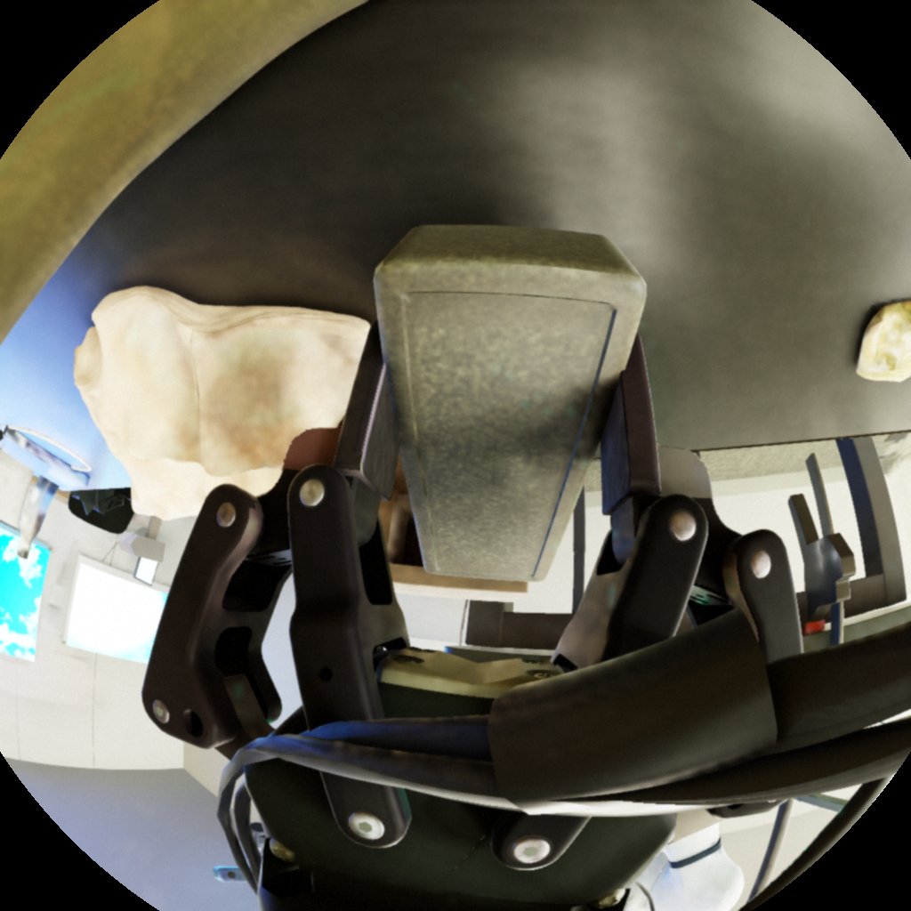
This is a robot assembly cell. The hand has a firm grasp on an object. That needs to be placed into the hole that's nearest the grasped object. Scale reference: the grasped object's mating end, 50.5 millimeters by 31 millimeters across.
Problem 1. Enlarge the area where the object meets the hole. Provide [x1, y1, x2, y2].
[240, 120, 790, 670]
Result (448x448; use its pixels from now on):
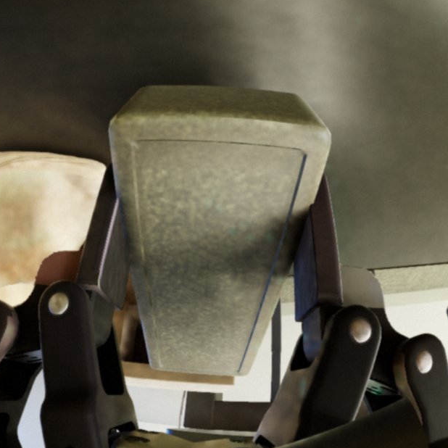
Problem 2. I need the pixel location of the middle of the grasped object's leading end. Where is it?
[200, 348]
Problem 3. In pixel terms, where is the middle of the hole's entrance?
[168, 335]
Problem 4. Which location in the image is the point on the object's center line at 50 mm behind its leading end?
[205, 288]
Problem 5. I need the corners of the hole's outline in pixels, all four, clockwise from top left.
[126, 304], [218, 310], [215, 368], [117, 360]
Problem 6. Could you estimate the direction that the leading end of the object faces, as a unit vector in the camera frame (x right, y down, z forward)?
[0.02, 0.67, 0.74]
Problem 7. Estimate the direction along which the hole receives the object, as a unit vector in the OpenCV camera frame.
[0.06, 0.45, 0.89]
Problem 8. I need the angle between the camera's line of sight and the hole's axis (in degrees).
16°
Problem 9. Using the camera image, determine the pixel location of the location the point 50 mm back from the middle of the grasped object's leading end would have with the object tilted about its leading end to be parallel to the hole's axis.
[202, 319]
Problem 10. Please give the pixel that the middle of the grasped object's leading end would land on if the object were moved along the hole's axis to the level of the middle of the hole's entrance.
[199, 350]
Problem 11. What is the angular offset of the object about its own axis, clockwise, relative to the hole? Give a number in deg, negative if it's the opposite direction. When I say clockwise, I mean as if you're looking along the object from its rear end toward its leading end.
+1
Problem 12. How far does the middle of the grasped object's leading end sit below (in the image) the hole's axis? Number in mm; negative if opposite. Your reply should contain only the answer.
+8.3
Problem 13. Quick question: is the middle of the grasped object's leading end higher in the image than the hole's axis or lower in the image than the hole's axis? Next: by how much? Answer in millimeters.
Lower, 8.3 mm
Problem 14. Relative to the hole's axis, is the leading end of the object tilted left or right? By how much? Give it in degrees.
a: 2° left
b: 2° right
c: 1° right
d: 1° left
a
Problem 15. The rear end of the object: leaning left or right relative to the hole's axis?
Right
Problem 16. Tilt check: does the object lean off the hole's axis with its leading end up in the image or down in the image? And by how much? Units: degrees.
Down, 16°
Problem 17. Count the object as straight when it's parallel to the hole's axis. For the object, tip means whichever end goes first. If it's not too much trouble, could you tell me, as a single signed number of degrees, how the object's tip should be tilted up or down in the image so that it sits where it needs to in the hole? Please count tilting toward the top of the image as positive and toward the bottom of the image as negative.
+16°
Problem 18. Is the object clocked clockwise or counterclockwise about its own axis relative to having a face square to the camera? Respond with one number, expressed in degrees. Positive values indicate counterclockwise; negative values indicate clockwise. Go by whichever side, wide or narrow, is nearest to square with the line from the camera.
+1
